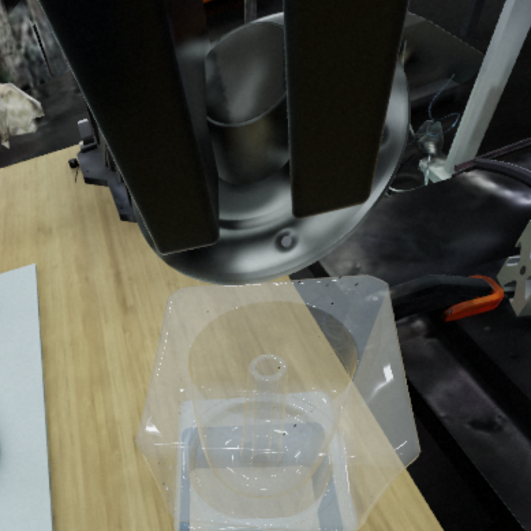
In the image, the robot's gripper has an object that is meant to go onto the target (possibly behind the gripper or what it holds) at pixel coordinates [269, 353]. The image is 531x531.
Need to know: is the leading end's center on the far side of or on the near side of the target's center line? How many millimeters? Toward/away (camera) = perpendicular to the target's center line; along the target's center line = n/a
Near side, 2.7 mm
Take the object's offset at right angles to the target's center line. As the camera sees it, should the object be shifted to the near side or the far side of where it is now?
the far side
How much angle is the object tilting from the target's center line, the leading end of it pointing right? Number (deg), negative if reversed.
6
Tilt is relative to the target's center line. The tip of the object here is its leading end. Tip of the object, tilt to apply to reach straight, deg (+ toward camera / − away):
29°
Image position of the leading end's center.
(255, 154)
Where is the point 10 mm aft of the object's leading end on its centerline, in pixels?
(244, 74)
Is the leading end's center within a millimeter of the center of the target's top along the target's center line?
No
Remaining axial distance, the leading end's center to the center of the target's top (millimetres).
34.5 mm
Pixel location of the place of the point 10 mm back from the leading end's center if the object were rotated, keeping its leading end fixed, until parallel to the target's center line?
(258, 36)
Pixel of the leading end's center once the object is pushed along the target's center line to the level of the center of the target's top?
(249, 364)
